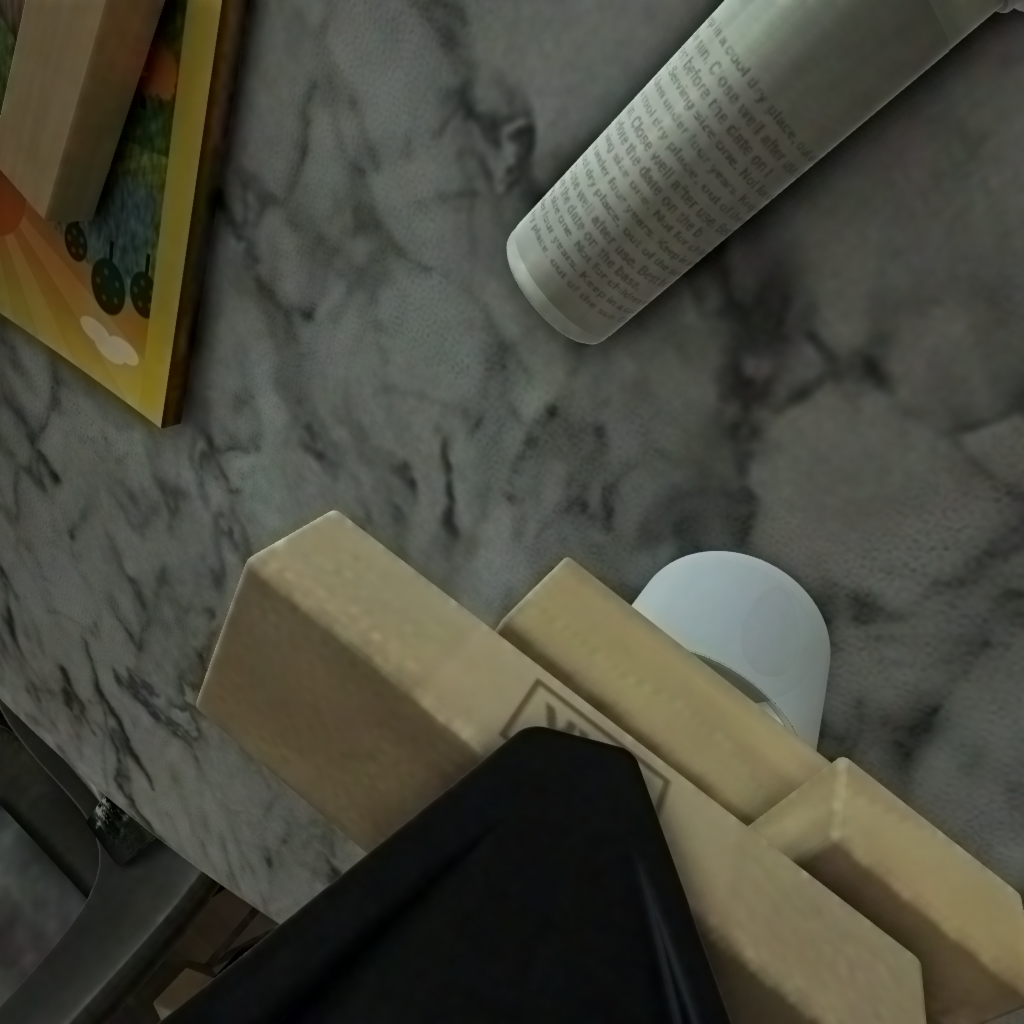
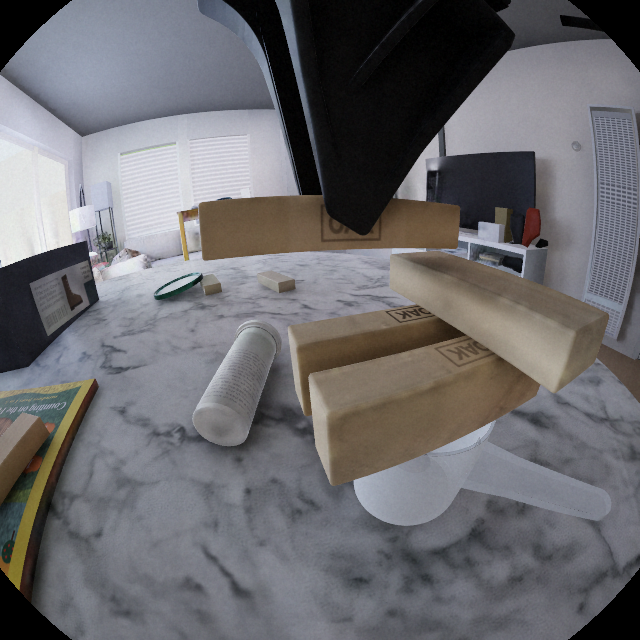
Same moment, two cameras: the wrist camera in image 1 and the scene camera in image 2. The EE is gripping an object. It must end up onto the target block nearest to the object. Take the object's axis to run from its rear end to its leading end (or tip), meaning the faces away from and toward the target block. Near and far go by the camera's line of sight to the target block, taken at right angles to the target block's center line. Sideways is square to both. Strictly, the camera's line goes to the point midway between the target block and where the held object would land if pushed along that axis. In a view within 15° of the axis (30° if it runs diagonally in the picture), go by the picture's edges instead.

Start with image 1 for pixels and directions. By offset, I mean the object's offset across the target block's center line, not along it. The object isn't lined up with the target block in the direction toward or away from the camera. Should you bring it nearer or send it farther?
Farther

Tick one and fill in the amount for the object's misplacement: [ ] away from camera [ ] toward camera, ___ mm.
Toward camera, 12 mm

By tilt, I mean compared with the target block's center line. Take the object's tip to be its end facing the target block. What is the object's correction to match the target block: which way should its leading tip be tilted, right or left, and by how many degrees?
Right, 3 degrees

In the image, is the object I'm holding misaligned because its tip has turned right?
No

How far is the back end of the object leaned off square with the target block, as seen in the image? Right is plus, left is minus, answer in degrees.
3°
